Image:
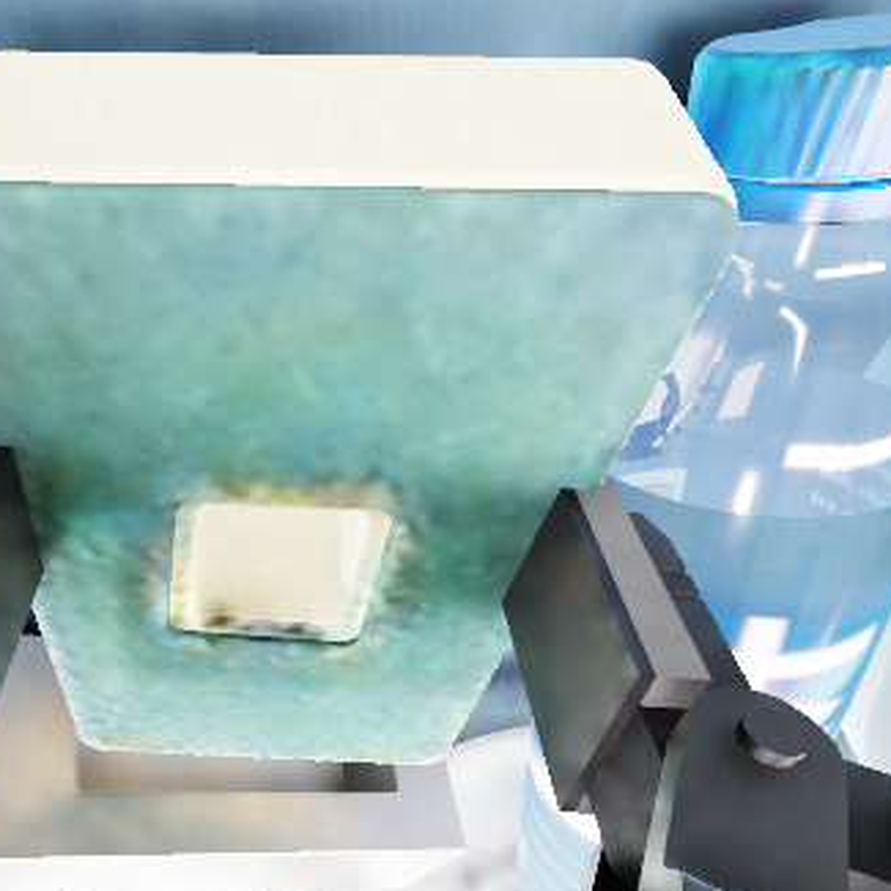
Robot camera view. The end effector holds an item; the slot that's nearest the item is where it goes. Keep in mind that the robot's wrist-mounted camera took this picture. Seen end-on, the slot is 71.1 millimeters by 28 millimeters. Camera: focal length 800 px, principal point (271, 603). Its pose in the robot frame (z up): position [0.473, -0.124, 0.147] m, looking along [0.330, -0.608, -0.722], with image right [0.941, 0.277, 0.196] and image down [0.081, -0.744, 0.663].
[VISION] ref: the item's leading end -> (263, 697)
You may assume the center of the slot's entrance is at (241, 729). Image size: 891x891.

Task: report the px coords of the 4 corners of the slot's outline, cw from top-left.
(75, 663), (377, 680), (399, 793), (72, 791)
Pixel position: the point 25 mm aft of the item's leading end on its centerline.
(269, 628)
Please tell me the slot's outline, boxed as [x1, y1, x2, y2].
[72, 663, 399, 793]
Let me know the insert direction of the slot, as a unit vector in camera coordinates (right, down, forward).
[-0.32, 0.53, 0.79]
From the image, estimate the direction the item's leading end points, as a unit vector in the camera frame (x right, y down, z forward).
[-0.05, 0.58, 0.81]
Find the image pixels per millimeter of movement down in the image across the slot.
4.2
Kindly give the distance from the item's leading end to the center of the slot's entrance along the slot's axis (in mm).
15
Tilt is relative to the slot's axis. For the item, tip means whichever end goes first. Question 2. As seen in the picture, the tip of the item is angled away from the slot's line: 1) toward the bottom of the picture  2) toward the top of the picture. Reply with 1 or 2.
1
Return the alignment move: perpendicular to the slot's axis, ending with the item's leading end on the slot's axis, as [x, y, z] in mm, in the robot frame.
[-0.1, -0.1, 0.5]
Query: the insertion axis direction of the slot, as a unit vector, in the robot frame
[0.00, -0.96, -0.28]
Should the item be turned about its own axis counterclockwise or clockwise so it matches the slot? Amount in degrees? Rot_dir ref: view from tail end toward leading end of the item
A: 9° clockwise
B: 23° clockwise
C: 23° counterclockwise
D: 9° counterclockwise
D
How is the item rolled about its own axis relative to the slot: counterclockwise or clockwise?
clockwise
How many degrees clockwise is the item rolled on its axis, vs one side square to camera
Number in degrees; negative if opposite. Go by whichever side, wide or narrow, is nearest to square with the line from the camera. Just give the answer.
-2
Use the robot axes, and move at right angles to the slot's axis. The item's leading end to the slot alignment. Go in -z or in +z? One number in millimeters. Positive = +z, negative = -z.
0
